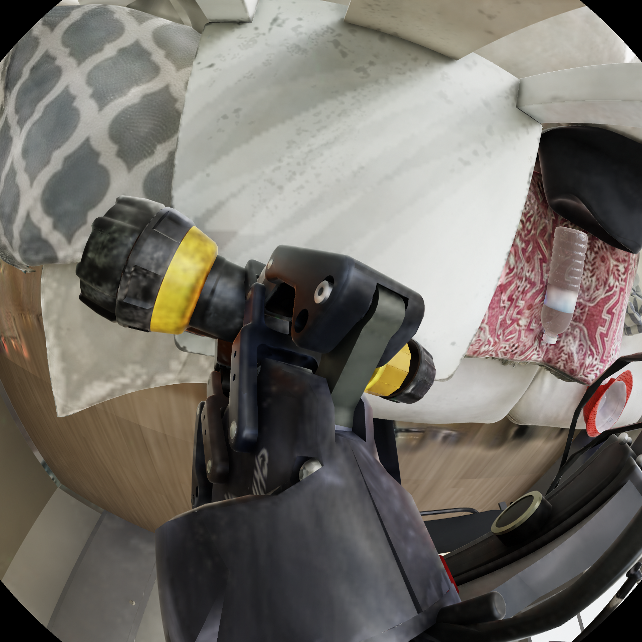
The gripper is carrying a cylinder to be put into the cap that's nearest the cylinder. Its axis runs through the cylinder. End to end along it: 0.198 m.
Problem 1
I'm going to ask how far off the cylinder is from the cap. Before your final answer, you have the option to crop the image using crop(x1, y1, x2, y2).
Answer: crop(110, 190, 410, 490)
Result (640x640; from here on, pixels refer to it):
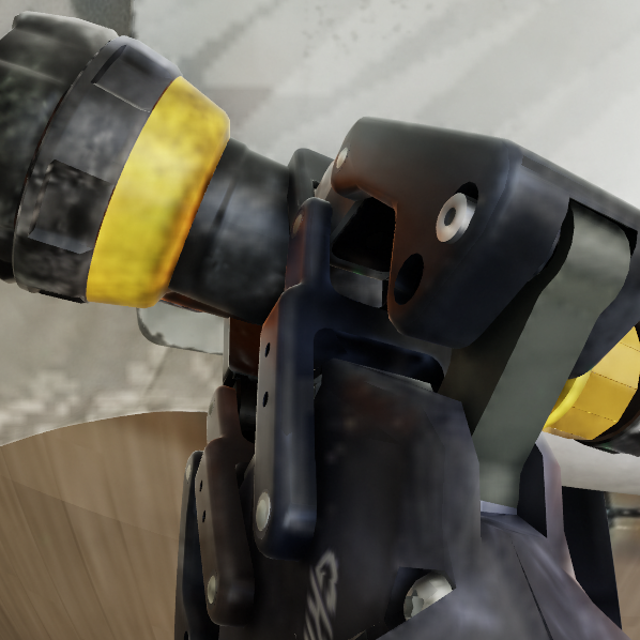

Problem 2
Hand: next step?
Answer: Swing the cylinder's tail end 7.1° up in the image, pivoting on its leading end. Shift the cylinder 2.5 mm up in the image and 8.4 mm farther from the camera. Then slide it straight in.
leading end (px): [591, 375]
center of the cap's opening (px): [607, 376]
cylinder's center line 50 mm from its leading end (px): [471, 327]
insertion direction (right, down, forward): [0.79, 0.48, 0.40]
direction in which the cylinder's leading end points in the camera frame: [0.84, 0.36, 0.41]
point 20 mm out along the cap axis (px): [570, 354]
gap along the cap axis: 13.6 mm
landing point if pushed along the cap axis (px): [617, 390]
